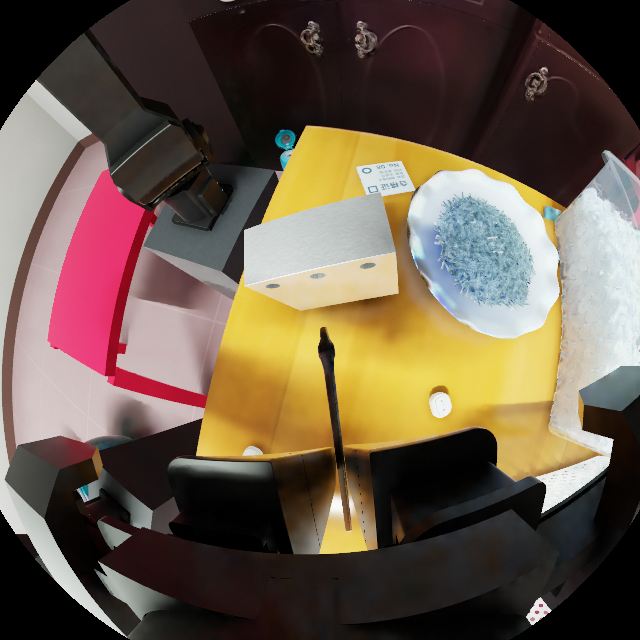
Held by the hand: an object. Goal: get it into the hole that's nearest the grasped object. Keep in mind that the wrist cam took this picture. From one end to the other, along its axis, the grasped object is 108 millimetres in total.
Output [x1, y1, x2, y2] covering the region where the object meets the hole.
[230, 250, 380, 400]
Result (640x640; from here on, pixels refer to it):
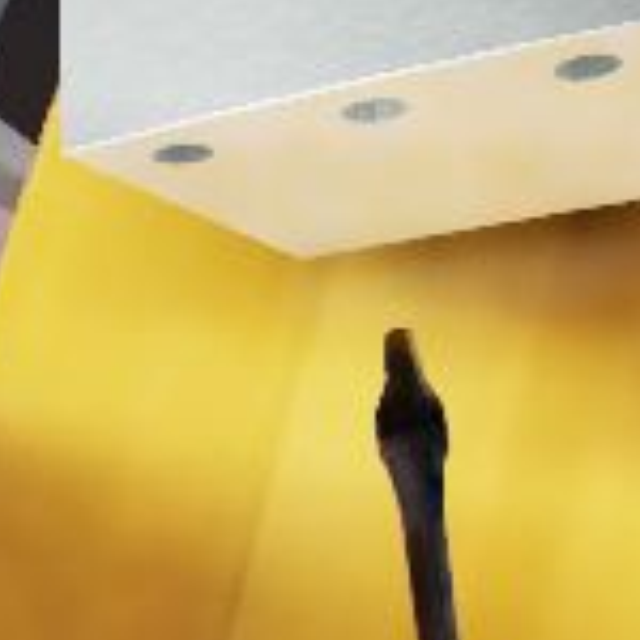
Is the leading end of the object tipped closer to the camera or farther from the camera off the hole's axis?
Farther
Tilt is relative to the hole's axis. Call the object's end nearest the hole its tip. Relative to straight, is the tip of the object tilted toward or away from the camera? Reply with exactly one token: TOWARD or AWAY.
AWAY
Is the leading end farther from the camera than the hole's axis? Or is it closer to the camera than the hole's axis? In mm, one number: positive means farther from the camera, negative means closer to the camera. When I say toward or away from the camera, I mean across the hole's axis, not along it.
-2.1
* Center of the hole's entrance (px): (374, 110)
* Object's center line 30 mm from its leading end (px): (427, 559)
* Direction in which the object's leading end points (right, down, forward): [-0.11, -0.88, 0.47]
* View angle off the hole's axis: 70°
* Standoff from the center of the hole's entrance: 31.4 mm
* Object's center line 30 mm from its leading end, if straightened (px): (425, 566)
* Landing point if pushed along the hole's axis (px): (373, 105)
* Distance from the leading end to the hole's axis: 2.1 mm
